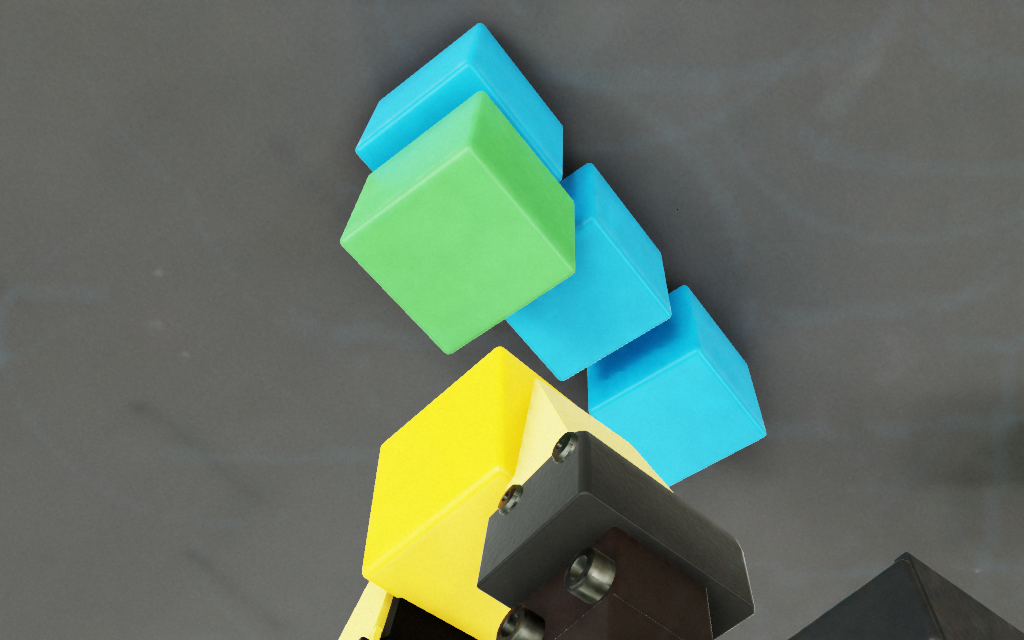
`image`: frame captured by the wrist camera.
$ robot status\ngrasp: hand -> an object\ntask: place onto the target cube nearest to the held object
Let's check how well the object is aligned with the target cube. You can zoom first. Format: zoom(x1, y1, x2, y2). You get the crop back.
zoom(130, 60, 710, 640)
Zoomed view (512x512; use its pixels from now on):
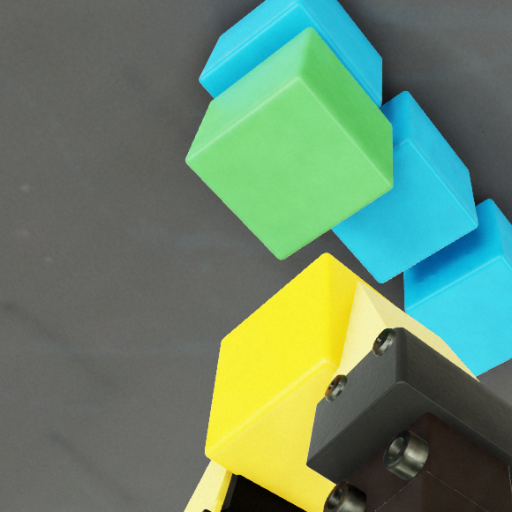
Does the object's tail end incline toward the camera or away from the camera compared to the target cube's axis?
Away
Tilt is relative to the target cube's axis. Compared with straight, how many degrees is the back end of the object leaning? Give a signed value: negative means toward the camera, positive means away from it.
+2°
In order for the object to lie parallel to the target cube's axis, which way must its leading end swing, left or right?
Right
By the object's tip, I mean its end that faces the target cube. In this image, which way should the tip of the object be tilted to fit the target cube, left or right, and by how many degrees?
Right, 4 degrees
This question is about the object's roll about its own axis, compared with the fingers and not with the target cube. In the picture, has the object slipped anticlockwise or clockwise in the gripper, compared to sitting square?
clockwise
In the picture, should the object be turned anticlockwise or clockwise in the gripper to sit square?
anticlockwise
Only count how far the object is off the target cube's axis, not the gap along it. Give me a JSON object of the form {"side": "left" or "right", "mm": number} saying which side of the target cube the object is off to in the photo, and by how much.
{"side": "left", "mm": 13}
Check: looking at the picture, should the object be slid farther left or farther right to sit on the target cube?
Farther right
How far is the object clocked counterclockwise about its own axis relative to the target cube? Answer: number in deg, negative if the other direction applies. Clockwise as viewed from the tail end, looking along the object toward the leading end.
+8
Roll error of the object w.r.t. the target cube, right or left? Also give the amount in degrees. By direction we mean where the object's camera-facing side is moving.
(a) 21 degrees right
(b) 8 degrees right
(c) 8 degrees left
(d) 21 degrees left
c
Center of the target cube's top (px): (393, 215)
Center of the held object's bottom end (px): (327, 337)
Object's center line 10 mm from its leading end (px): (328, 372)
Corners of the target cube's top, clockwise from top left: (306, 203), (409, 136), (481, 227), (380, 287)
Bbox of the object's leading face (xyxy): [219, 248, 436, 415]
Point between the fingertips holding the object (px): (342, 365)
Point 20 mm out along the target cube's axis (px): (394, 261)
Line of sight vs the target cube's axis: 30 degrees
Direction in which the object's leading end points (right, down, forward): [-0.01, -0.55, 0.84]
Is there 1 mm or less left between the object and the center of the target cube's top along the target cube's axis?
No
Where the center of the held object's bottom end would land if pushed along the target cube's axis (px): (339, 214)
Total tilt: 4 degrees
